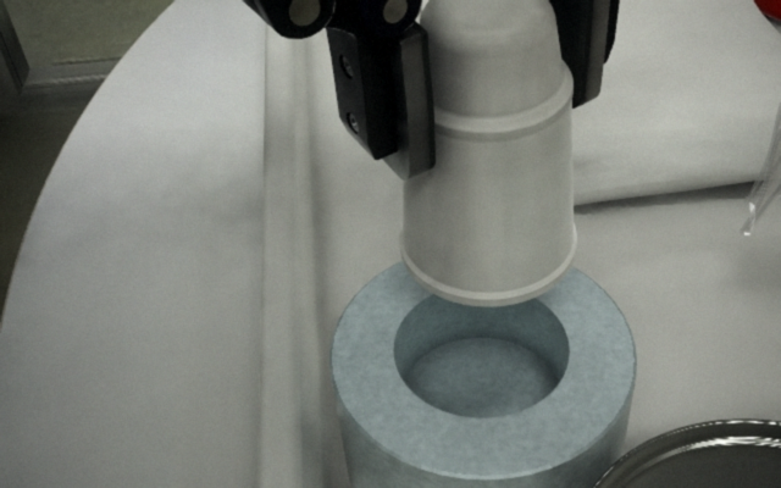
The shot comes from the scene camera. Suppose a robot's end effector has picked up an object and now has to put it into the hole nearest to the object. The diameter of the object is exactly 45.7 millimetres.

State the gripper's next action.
Shift the object 2 mm left and 14 mm closer to the camera. Then guide it straight in.
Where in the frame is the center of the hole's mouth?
(480, 346)
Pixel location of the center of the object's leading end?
(487, 243)
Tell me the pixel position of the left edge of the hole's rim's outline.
(393, 345)
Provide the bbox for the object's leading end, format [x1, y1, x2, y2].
[400, 187, 576, 307]
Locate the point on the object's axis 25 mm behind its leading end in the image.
(487, 168)
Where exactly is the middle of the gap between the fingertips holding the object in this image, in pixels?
(484, 126)
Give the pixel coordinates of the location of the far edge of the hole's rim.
(480, 283)
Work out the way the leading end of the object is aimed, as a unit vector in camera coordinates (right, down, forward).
[0.07, 0.72, 0.69]
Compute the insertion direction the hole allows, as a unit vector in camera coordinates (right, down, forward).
[0.07, 0.73, 0.68]
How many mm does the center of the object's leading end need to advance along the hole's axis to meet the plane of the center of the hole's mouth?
25 mm
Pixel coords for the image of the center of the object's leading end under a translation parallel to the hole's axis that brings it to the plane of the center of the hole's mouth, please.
(487, 307)
